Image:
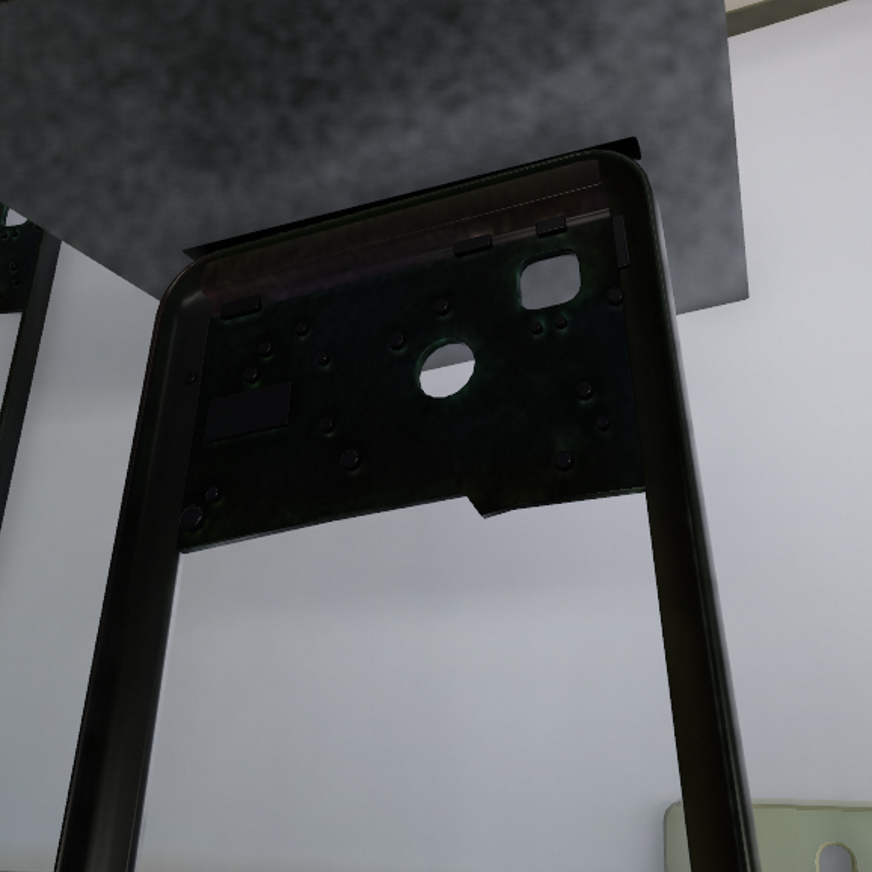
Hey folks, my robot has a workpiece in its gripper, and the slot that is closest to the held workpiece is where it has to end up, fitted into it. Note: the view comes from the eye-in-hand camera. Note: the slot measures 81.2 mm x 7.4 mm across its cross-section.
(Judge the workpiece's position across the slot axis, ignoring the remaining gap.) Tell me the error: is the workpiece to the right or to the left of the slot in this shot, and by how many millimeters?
To the left, 1.9 millimeters
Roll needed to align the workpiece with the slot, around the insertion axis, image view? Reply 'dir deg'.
cw 4.8
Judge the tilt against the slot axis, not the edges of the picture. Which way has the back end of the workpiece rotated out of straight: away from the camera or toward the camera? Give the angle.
Toward the camera, 7.2°
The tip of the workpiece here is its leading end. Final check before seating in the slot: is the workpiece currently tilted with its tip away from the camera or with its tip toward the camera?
It is tilted with its tip 7.2° away from the camera.
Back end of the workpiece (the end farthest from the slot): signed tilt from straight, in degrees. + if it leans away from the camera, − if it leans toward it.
-7.2°
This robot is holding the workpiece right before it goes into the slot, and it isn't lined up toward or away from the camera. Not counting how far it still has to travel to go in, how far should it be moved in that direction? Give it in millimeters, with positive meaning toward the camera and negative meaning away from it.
-12.7 mm
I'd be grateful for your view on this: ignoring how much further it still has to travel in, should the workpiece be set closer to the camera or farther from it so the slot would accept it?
farther
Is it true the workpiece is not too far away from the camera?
Yes
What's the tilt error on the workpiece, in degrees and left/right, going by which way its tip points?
5.2° right
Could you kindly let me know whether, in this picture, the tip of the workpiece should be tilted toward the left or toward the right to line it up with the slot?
The tip should be tilted toward the left.
